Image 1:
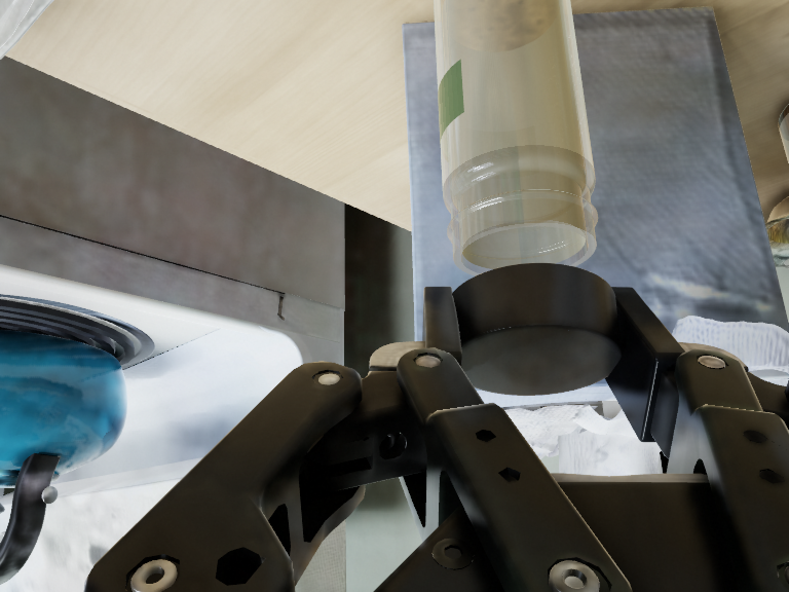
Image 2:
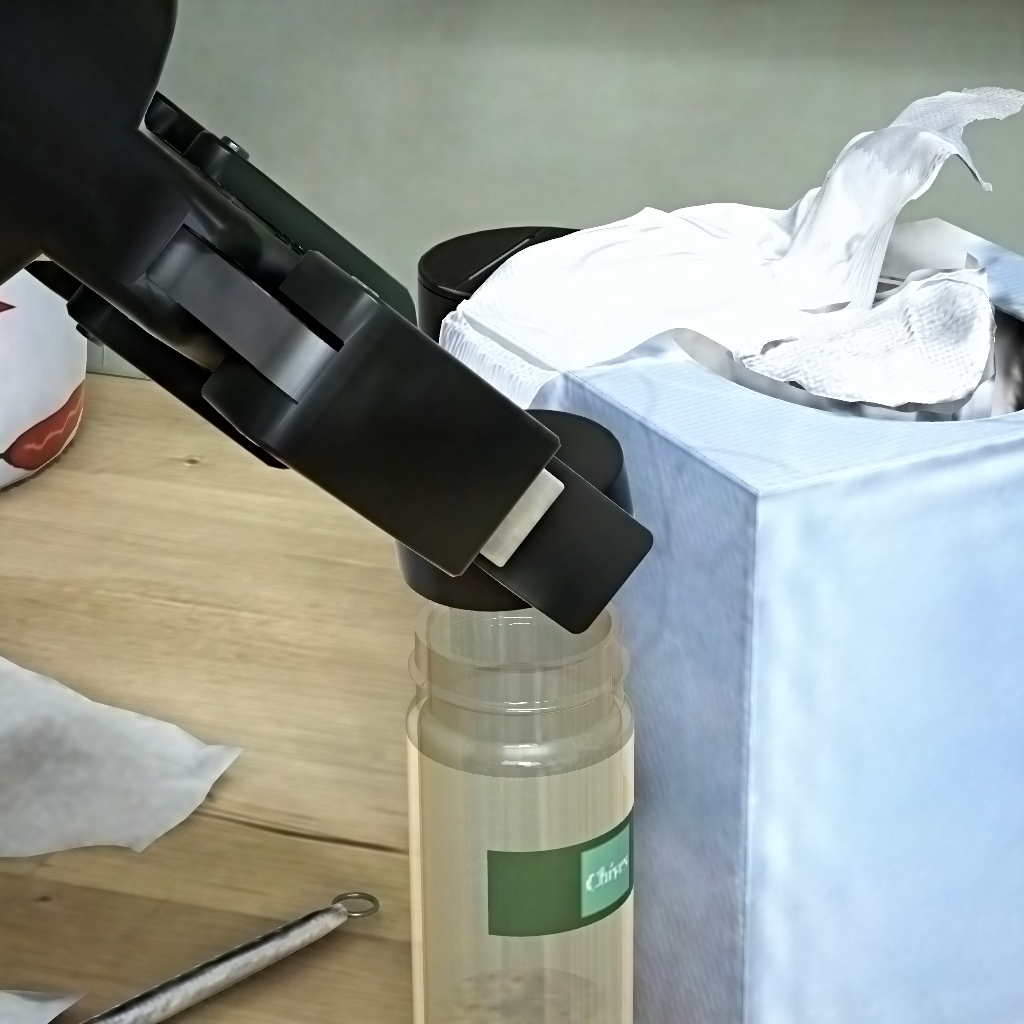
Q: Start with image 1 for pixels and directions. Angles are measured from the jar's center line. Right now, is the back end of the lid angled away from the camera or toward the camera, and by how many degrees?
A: Toward the camera, 11 degrees
